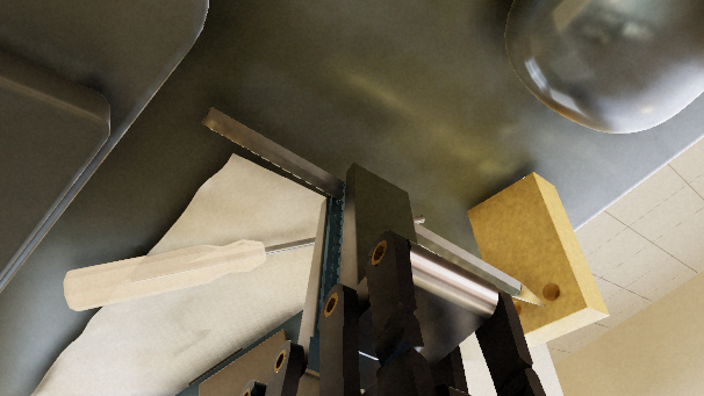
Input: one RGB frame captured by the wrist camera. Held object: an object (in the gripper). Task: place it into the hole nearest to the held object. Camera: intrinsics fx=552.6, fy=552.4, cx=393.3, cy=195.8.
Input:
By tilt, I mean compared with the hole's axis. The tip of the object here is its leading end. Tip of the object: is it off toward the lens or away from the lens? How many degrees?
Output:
Toward the lens, 23°
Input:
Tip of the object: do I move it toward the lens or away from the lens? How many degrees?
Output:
Away from the lens, 23°
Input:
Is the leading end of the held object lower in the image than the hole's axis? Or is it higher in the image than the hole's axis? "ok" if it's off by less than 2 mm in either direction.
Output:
Lower
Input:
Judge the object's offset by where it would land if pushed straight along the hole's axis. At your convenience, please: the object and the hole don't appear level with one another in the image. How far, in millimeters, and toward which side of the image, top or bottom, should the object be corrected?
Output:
Toward the top, 6 mm
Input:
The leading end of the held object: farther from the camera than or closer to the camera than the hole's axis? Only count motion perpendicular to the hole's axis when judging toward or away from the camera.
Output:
Closer
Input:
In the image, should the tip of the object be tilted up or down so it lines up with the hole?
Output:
up
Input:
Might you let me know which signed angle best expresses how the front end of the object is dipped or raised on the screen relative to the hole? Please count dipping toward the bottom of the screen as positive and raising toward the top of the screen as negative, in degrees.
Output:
+8°
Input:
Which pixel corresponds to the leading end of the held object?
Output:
(544,305)
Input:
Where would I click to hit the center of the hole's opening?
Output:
(551,291)
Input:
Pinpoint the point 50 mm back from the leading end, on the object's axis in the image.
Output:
(449,252)
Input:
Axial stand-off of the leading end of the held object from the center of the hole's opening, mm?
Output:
5 mm
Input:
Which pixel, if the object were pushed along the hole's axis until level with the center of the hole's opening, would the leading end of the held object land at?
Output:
(550,307)
